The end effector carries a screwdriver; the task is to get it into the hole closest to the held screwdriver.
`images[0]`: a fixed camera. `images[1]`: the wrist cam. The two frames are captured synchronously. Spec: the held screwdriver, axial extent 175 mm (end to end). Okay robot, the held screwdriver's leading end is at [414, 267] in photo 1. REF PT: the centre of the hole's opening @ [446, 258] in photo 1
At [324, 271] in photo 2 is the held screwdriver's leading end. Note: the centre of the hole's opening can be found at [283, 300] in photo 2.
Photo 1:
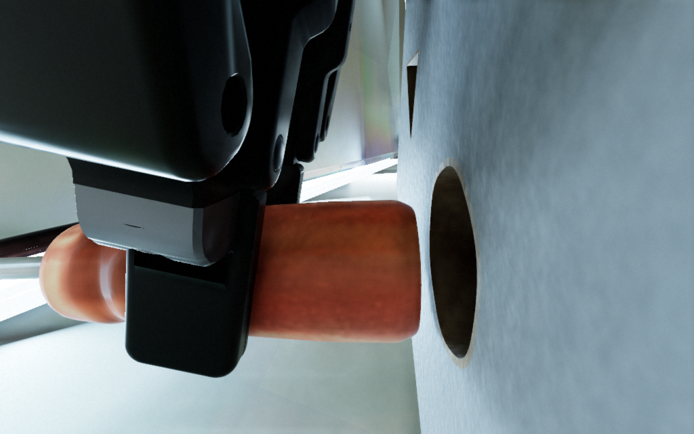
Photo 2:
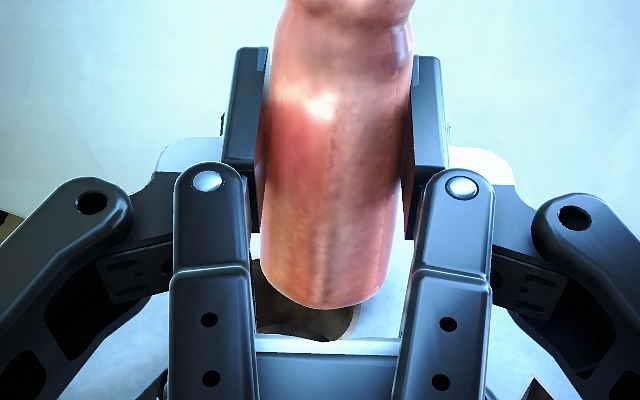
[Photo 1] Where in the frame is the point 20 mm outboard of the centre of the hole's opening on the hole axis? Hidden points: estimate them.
[345, 259]
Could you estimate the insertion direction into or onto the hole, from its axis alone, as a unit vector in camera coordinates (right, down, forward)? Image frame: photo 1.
[1.00, -0.03, -0.08]
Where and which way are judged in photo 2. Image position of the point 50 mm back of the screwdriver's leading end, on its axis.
[340, 95]
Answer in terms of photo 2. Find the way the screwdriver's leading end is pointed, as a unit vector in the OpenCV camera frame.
[-0.06, 0.82, 0.58]
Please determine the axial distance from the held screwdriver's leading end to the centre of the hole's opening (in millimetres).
4.7 mm
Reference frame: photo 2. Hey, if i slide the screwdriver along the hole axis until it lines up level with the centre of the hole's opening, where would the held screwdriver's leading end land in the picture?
[323, 285]
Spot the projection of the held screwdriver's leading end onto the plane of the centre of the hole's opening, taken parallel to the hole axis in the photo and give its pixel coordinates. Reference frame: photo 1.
[435, 267]
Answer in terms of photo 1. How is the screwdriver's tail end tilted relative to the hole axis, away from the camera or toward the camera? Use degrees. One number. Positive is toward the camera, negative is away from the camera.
-1
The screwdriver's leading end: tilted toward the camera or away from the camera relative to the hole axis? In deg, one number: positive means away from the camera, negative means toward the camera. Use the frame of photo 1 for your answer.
-1
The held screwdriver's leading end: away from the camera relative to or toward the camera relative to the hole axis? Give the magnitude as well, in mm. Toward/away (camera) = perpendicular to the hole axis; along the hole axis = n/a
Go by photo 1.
away, 11.7 mm
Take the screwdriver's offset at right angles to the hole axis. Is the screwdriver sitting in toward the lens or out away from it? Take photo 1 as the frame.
out
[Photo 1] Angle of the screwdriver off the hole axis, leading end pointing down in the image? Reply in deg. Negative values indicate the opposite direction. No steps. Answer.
0
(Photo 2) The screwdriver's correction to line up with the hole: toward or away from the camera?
Toward
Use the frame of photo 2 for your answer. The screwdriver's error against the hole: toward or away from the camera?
Away
